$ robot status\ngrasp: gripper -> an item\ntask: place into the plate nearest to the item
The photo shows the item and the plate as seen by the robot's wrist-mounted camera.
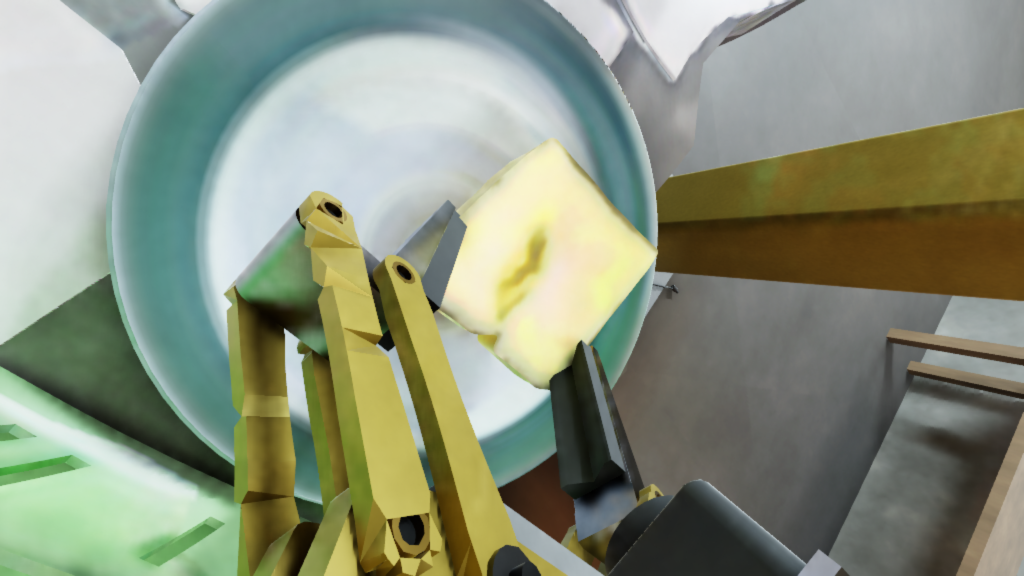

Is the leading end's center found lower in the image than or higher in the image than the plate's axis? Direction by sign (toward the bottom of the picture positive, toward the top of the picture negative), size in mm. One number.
-4.2

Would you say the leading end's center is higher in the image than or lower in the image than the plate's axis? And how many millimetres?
higher, 4.2 mm

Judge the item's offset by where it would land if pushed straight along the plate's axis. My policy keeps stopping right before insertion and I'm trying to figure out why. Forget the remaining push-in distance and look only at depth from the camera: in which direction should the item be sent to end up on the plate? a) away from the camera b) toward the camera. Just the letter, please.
b

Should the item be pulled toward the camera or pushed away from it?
pulled

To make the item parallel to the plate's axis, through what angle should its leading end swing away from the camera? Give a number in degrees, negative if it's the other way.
-2

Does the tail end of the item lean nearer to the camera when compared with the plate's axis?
yes

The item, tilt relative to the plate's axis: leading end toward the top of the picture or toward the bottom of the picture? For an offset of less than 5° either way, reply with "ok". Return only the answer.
ok

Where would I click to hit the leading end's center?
(527, 264)

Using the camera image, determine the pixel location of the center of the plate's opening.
(473, 266)

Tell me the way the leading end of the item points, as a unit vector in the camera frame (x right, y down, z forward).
[-0.38, -0.10, 0.92]

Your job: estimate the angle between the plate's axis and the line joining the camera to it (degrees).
19°

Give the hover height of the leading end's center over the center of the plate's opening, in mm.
23.4 mm

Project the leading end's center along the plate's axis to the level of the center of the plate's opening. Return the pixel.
(506, 262)

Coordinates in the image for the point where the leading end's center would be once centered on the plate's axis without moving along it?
(491, 269)

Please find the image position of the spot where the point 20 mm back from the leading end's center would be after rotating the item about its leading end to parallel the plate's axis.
(548, 266)
